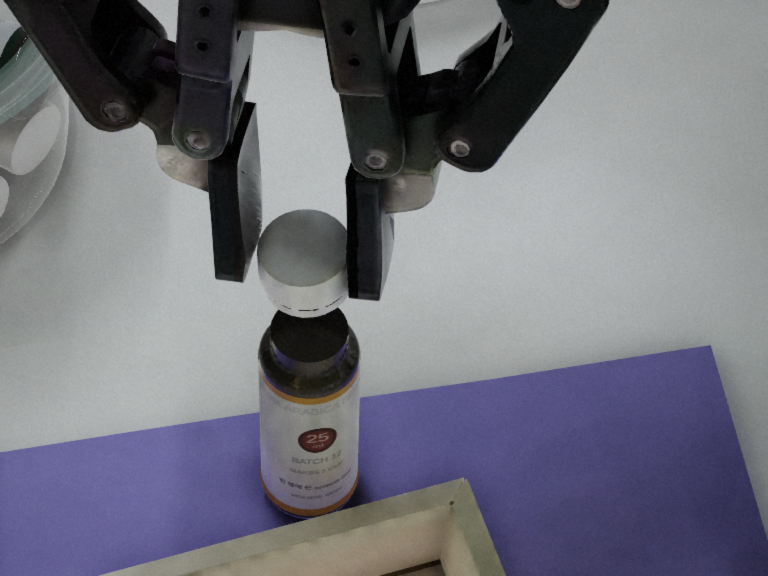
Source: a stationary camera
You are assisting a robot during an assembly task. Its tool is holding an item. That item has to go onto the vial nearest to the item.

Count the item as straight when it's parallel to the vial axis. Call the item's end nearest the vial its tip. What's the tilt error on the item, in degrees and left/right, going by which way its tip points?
4° right
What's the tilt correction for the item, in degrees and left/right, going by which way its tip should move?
4° left
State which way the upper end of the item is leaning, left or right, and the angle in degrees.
Left, 4 degrees
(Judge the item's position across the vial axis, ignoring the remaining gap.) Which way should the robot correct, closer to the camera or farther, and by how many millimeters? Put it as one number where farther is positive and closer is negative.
-2 mm
